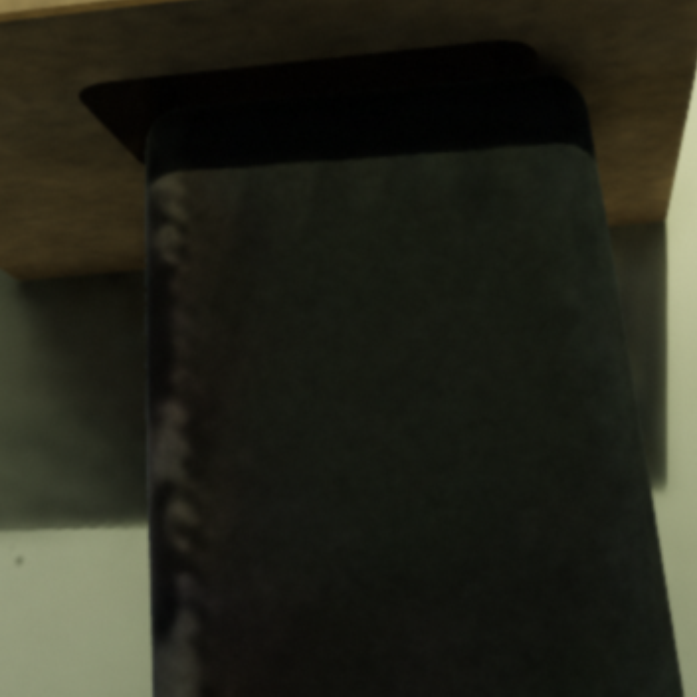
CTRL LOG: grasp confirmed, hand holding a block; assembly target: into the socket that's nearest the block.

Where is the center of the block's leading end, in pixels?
[369, 121]

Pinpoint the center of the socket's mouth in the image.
[322, 110]

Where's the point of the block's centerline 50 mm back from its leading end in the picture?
[410, 586]

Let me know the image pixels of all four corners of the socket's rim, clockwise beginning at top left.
[68, 86], [541, 32], [547, 132], [145, 173]

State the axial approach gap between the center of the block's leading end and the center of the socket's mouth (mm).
0.1 mm

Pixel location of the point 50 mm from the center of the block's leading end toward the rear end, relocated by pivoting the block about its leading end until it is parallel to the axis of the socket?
[404, 586]

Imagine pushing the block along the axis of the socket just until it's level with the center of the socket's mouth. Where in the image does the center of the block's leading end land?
[369, 121]

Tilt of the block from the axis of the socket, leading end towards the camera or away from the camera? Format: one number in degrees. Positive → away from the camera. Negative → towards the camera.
-1

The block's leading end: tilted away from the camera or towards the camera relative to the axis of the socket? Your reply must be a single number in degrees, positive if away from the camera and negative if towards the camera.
-1

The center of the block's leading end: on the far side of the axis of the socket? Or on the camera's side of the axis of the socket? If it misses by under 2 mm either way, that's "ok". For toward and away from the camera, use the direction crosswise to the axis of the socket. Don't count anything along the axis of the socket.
Far side

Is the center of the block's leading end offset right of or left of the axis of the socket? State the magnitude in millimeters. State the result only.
Right, 5.4 mm

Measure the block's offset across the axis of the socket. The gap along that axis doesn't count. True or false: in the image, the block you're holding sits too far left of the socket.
False

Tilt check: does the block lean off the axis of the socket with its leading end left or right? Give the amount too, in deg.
Left, 1 deg
